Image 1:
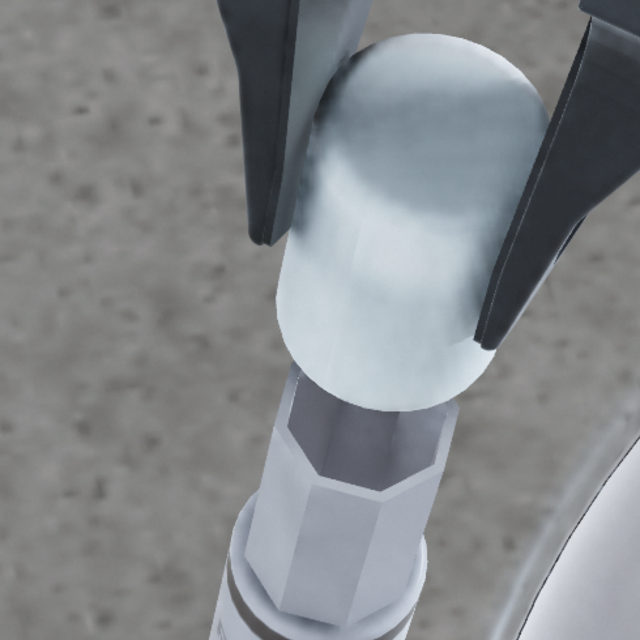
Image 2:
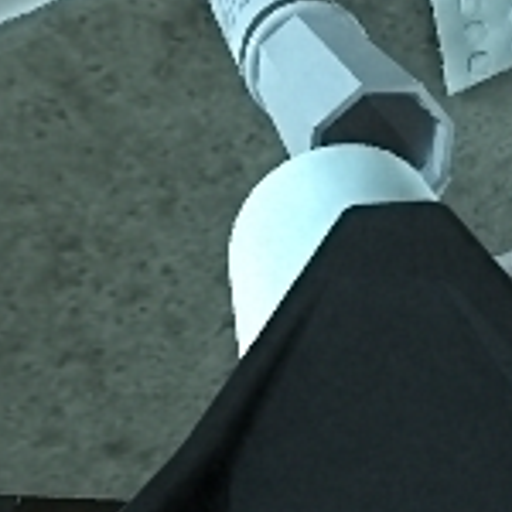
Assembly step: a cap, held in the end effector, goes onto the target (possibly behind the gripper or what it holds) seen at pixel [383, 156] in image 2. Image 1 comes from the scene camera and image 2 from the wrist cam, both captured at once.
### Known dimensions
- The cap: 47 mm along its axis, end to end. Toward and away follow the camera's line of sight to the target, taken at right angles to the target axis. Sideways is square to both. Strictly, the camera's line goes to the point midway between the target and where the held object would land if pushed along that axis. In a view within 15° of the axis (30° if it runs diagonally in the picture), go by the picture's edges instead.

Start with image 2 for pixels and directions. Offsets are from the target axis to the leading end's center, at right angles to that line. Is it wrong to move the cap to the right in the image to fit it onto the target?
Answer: No
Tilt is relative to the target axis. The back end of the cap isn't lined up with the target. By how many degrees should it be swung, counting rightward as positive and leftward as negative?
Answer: +4°
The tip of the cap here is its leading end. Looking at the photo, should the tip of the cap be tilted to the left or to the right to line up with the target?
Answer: To the left.
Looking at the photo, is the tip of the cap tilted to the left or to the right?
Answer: To the right.
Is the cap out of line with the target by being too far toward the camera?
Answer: No
